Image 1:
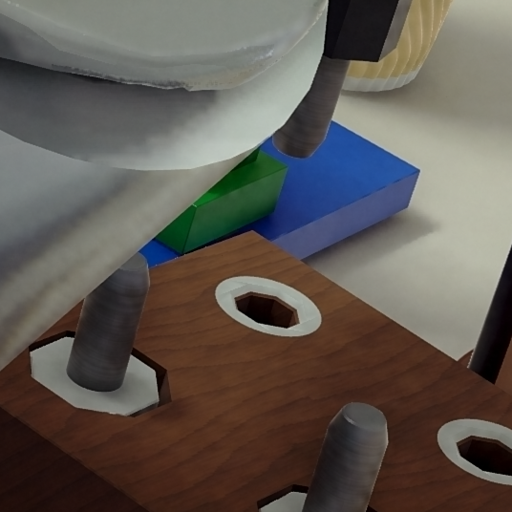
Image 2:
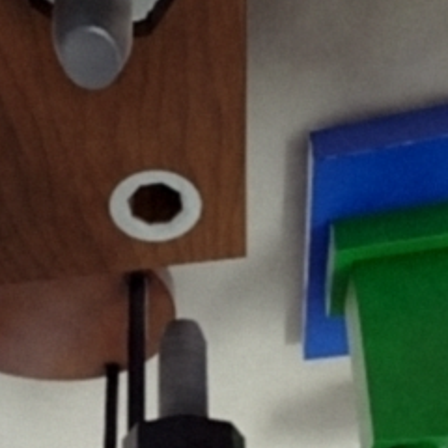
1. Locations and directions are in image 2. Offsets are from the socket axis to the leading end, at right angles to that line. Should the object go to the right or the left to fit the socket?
It should go to the left.
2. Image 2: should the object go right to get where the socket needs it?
no
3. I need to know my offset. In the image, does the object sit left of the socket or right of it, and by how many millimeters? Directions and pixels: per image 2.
Right of it, 5 mm
